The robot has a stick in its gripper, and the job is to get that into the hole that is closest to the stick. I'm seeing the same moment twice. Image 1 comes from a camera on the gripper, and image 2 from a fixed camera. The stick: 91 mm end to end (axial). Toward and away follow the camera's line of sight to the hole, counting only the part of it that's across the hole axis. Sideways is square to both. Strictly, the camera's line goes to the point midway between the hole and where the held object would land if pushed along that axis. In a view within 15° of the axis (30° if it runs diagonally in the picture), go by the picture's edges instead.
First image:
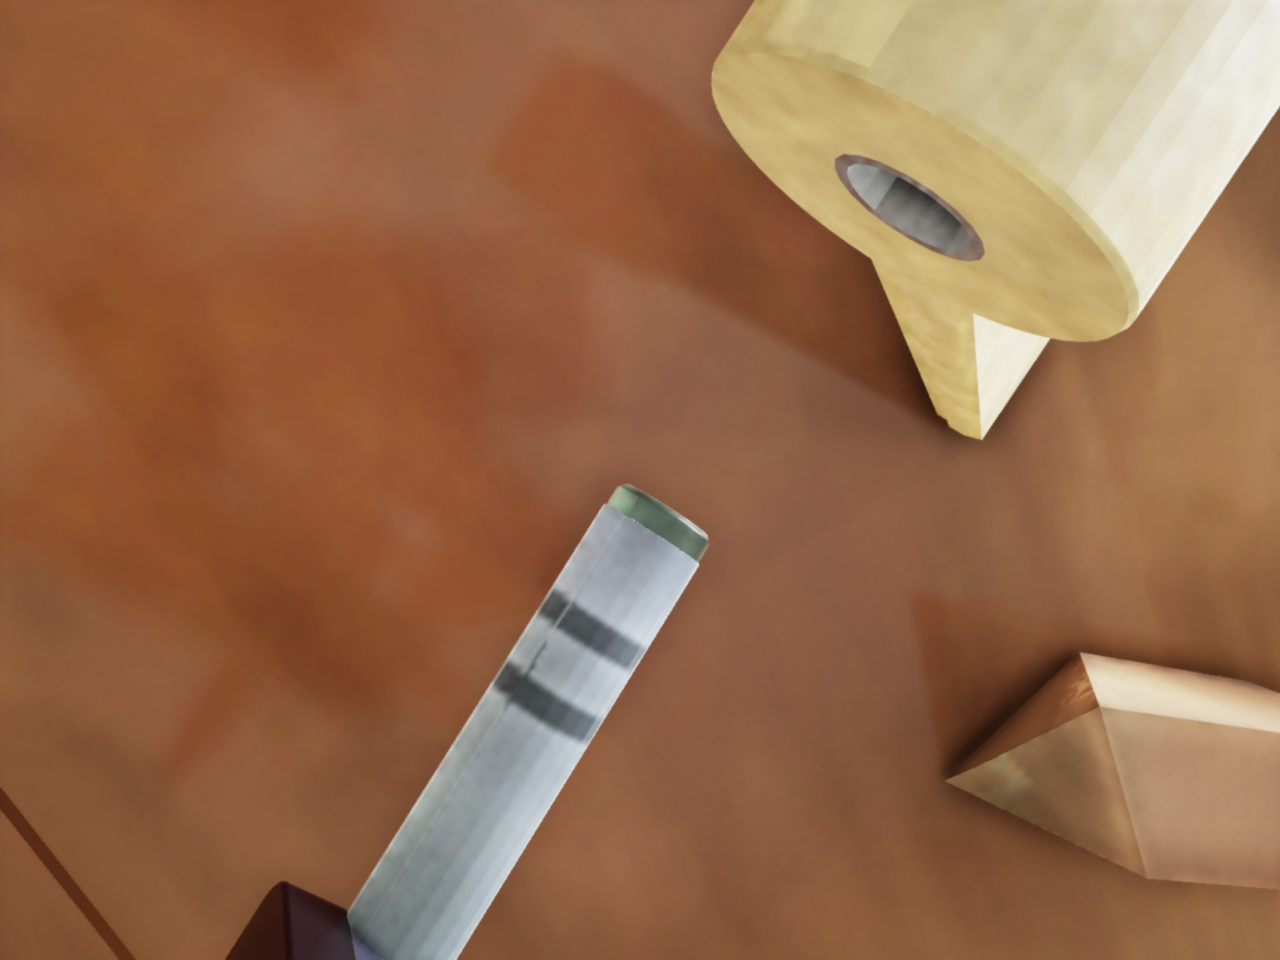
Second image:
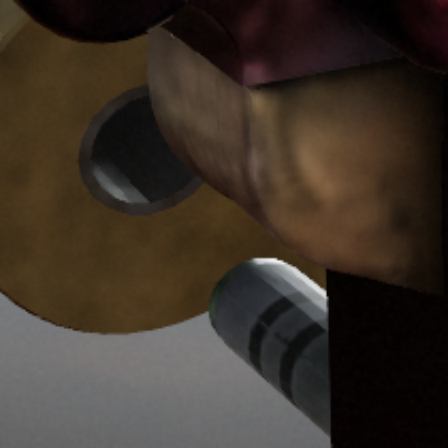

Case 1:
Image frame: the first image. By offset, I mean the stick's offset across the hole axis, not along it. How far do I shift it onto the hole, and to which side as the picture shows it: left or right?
2.4 mm to the right
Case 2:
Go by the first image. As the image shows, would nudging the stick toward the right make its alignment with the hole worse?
No
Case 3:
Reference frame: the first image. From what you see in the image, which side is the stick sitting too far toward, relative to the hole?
The left
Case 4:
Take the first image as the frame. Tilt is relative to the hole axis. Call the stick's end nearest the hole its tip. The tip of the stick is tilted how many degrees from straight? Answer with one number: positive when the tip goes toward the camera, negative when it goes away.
-7°
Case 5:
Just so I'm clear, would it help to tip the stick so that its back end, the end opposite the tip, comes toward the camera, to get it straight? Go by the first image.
No
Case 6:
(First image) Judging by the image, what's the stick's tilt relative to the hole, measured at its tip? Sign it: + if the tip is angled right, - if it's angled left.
-2°
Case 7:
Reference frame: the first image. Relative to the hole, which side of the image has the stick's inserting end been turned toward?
Left
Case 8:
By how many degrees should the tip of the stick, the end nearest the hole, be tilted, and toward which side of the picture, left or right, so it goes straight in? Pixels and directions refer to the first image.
2° to the right
